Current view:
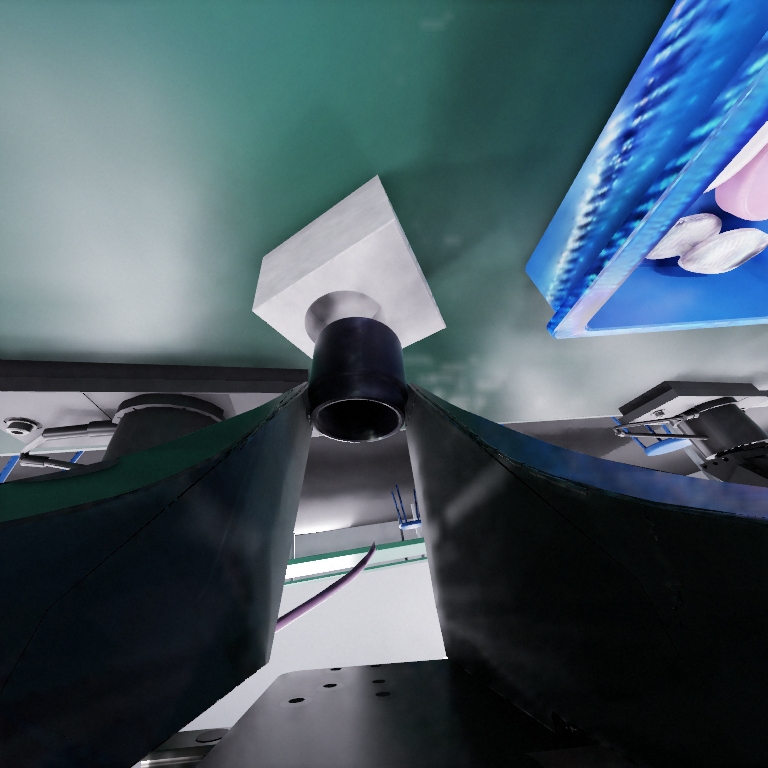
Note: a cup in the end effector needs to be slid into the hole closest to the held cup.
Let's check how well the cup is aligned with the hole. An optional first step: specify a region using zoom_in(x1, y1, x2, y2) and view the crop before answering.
zoom_in(190, 220, 450, 480)
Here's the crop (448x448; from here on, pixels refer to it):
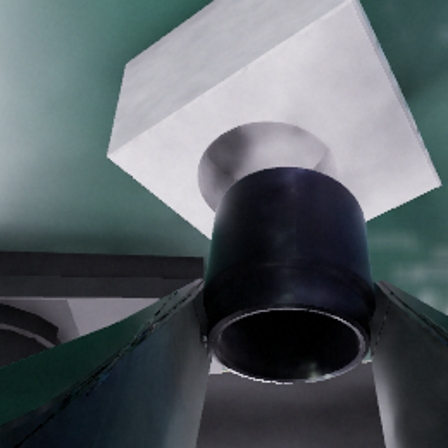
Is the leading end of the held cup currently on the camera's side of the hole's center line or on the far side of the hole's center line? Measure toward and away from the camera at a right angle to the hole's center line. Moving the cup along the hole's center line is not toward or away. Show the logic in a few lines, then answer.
Leading end at [291, 224], hole at [270, 183]
Gap along the axis ≈ 19.6 mm
Pushed straight in, it lands at [284, 173]
Its miss has a component of 8.9 px towards the camera
Scale that way ≈ 2.78 px/mm
Offset = 8.9 / 2.78 = 3.2 mm
Answer: camera's side
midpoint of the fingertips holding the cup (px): [291, 274]
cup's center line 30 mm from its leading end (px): [291, 325]
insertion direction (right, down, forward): [-0.15, -0.80, 0.58]
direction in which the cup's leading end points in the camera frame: [-0.06, -0.80, 0.60]
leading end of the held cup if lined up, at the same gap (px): [276, 234]
